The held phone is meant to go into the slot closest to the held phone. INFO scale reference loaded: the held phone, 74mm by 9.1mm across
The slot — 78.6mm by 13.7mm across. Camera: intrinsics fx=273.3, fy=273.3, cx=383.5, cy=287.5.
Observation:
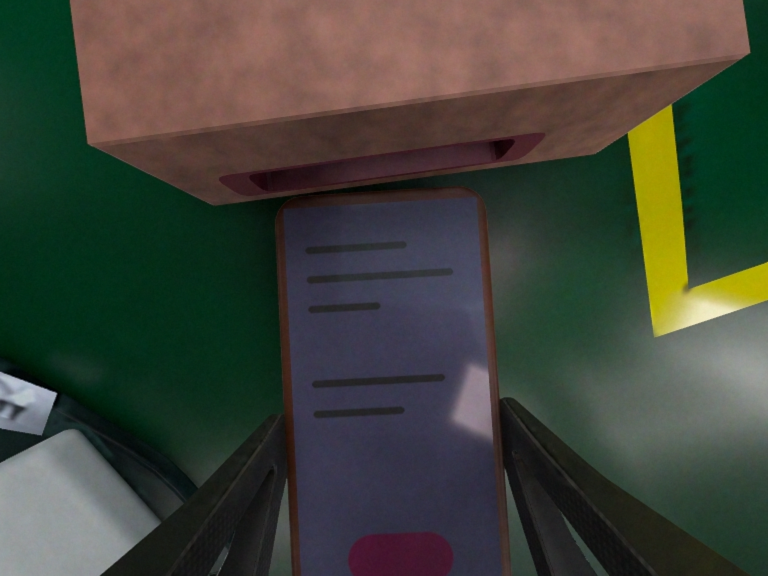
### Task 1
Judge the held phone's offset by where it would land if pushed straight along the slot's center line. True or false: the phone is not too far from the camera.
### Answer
False

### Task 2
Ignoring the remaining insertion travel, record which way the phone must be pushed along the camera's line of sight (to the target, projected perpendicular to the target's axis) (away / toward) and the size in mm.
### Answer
Toward, 14.0 mm

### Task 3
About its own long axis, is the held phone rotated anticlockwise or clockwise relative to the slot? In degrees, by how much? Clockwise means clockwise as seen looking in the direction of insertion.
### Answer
0 degrees

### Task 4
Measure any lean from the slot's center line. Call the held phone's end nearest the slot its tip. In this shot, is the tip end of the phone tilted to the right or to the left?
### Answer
It's tilted to the right.

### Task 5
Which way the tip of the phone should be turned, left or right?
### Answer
It should be turned to the left.

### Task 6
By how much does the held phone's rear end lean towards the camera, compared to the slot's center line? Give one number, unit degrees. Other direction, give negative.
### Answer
1

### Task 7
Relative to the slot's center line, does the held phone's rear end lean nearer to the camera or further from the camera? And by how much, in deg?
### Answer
nearer, 1 degree
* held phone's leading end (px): [378, 193]
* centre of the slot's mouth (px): [381, 167]
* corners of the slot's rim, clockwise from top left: [243, 175], [519, 137], [499, 160], [265, 192]
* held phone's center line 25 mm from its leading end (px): [383, 262]
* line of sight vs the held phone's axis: 69 degrees
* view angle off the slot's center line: 66 degrees
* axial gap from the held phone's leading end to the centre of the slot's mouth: 2.9 mm
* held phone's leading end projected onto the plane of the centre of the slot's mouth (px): [377, 185]
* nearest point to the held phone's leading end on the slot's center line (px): [383, 176]
